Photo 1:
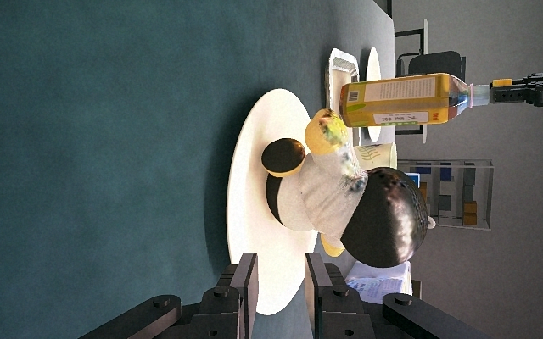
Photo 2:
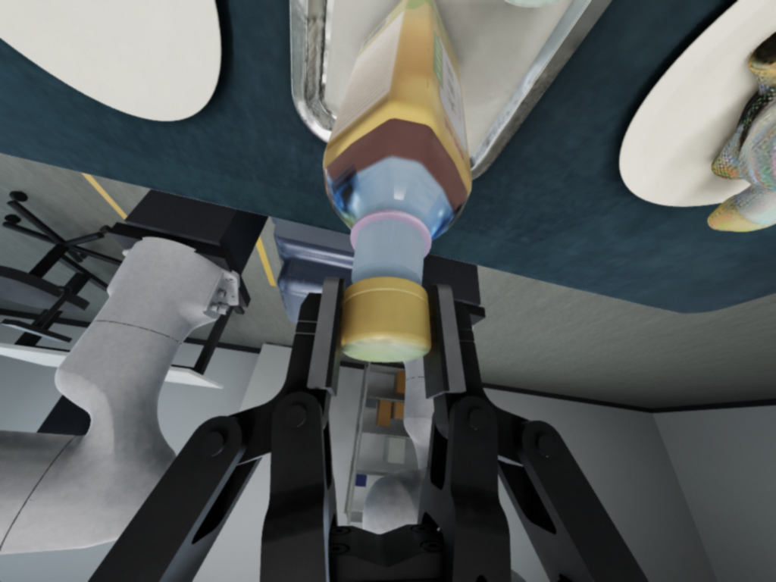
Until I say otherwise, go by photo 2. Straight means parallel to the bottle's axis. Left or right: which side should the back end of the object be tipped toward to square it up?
Left
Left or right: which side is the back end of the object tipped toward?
Right
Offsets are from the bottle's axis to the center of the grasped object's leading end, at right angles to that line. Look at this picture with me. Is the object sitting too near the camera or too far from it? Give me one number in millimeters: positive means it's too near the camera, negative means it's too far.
-3.4 mm
